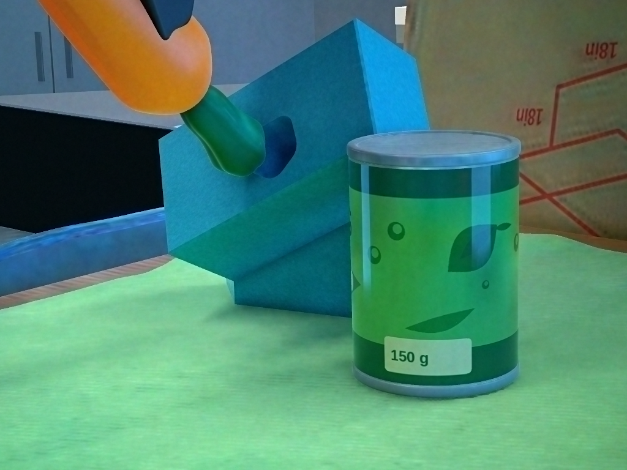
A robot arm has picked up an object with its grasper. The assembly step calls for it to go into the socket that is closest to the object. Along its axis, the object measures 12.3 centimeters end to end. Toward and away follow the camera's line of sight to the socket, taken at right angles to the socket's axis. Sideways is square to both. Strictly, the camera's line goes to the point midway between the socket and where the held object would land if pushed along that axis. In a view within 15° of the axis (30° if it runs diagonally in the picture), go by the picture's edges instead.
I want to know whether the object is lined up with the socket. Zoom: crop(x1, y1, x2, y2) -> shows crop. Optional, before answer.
crop(70, 30, 330, 290)
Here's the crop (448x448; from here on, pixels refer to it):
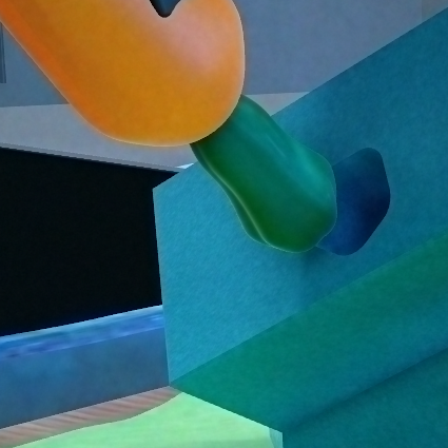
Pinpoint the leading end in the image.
[313, 228]
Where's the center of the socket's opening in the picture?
[349, 202]
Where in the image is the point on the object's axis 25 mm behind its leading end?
[228, 131]
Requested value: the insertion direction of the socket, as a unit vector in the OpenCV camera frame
[0.63, 0.30, 0.71]
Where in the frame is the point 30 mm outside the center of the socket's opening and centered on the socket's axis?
[225, 135]
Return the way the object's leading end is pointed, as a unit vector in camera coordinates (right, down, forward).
[0.51, 0.58, 0.63]
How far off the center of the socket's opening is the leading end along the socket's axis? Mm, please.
4.7 mm
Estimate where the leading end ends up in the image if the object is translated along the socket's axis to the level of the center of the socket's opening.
[332, 238]
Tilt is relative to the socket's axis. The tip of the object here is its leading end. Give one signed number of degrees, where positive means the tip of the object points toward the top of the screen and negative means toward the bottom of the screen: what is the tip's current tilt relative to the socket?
-17
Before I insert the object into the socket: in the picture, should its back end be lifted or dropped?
Dropped
